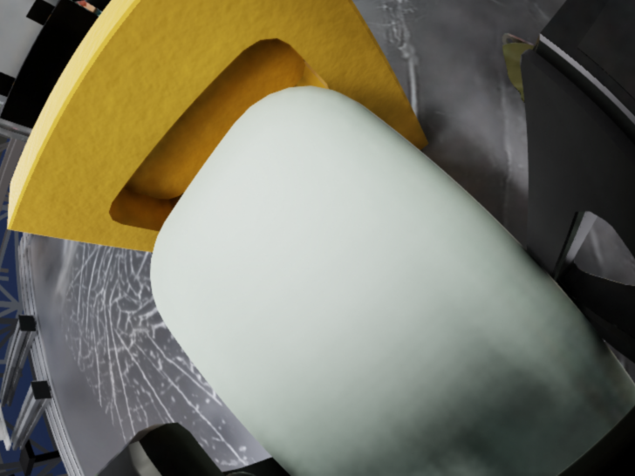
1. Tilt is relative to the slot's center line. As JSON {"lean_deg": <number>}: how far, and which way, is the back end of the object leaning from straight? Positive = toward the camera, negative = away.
{"lean_deg": -3}
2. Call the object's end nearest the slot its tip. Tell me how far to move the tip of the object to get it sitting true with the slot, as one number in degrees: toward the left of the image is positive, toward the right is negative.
-15°
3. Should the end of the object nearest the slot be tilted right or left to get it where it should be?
right
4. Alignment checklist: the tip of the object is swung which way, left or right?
left
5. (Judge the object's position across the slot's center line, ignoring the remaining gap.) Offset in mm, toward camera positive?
-2 mm
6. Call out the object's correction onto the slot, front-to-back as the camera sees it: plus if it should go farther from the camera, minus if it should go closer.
-2 mm
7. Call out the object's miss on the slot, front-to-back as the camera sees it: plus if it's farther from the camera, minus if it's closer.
+2 mm
